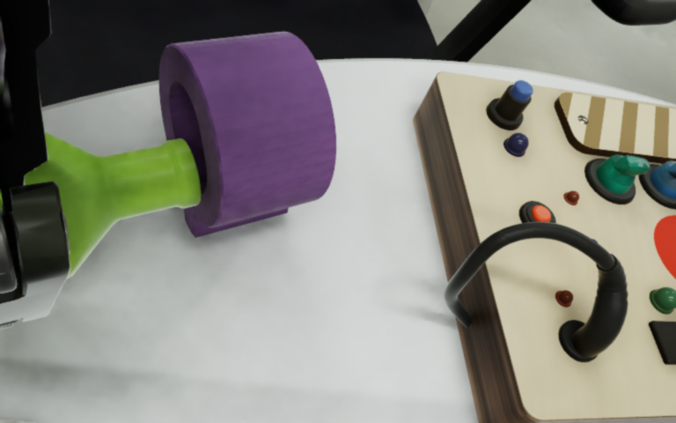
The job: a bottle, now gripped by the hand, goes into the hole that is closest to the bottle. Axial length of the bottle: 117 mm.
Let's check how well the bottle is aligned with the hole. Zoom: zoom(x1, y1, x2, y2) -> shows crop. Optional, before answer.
zoom(0, 40, 320, 360)
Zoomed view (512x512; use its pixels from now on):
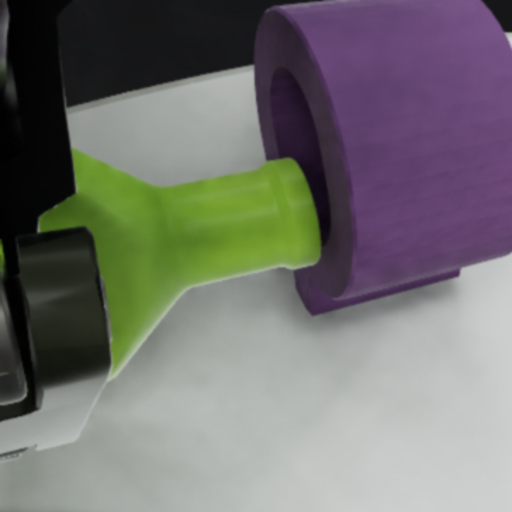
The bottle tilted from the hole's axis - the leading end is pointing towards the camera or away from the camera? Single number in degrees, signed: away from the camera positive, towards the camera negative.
-1
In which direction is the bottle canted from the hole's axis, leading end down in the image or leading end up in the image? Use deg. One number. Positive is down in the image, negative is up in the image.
0
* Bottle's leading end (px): (303, 210)
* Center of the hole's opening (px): (299, 159)
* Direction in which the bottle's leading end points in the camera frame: [0.86, -0.24, 0.44]
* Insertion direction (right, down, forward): [0.86, -0.24, 0.45]
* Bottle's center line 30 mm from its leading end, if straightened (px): (139, 246)
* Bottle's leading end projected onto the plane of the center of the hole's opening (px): (312, 208)
